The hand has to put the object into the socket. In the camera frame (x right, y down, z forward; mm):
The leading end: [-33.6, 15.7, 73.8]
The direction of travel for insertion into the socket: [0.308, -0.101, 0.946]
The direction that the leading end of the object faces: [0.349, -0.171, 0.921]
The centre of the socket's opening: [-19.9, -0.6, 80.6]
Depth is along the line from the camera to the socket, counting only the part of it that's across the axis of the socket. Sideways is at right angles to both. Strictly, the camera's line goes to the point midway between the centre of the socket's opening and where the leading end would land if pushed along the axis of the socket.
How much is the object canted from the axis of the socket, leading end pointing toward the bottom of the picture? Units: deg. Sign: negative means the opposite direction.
-3
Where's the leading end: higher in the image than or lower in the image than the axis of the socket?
lower
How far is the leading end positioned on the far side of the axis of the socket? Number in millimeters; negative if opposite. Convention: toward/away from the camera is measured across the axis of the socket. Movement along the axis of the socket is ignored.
14.7
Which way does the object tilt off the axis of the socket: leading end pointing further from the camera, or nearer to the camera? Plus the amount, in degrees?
nearer, 4°
